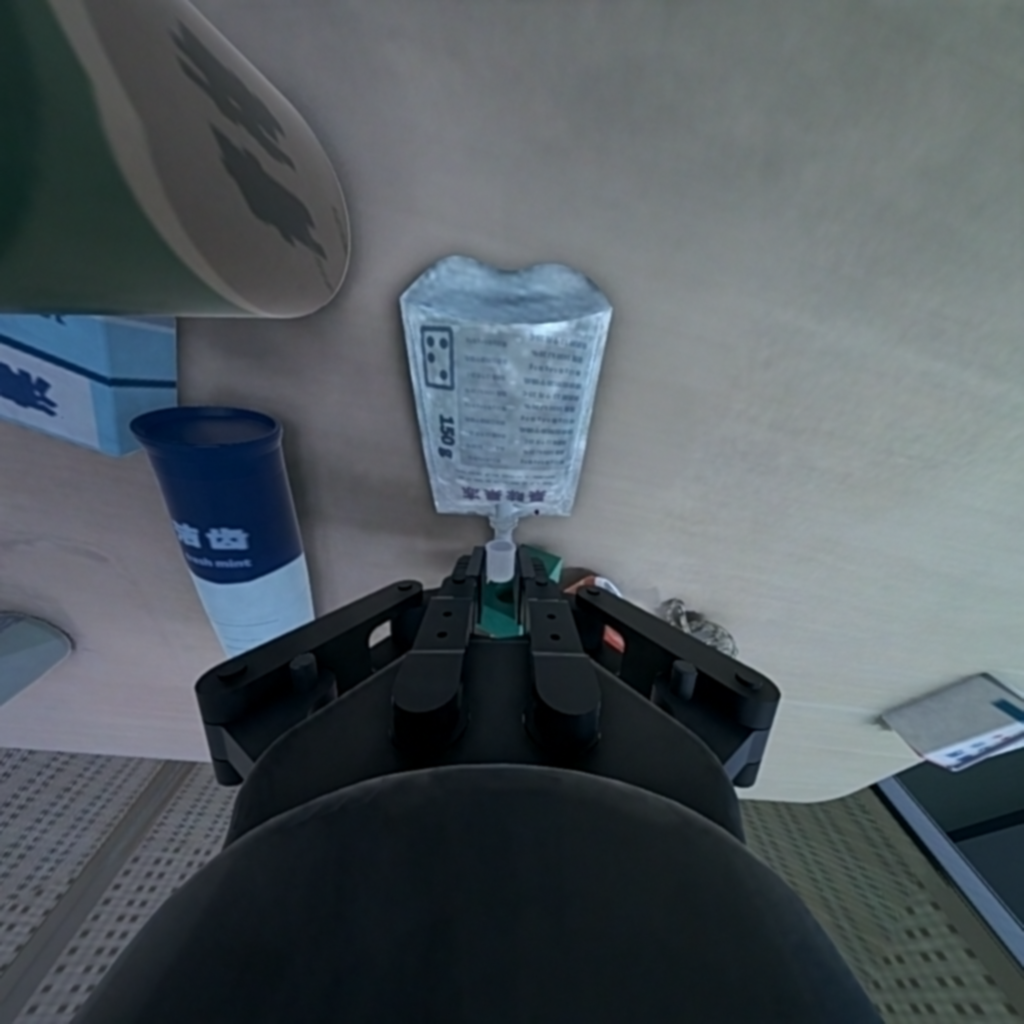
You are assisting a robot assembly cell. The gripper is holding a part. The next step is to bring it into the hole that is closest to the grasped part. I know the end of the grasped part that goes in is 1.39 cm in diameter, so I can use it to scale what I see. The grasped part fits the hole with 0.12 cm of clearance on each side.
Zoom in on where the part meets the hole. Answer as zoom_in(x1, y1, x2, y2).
zoom_in(450, 530, 550, 630)
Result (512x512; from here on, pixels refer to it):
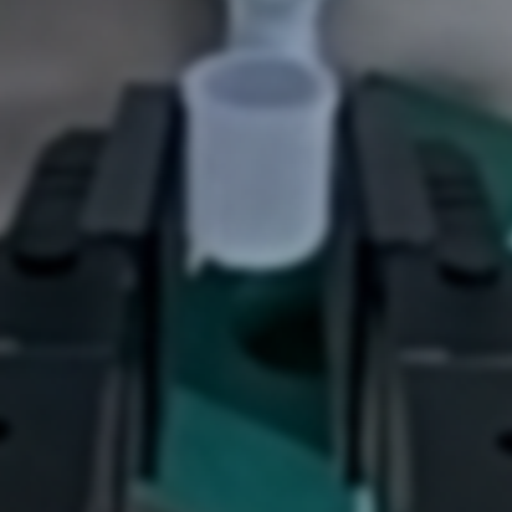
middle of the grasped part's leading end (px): (255, 236)
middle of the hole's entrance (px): (305, 315)
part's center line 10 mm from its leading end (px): (258, 147)
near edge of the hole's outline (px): (304, 377)
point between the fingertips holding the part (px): (258, 205)
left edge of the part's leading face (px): (185, 234)
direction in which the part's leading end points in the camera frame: [-0.04, 0.95, 0.32]
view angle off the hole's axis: 43.5°
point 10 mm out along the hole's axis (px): (309, 244)
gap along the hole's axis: 11.0 mm
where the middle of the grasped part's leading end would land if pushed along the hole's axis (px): (252, 315)
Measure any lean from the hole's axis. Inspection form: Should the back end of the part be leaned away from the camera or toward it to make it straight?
The back end should be leaned 13.1° toward the camera.
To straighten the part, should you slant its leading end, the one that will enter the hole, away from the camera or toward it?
away
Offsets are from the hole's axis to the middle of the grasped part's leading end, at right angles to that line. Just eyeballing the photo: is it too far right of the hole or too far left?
It's too far left.
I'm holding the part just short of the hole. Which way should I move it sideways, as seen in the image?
Right.
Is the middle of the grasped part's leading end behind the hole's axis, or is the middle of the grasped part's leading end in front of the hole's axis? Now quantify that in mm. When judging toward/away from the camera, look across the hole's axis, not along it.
in front, 0.3 mm
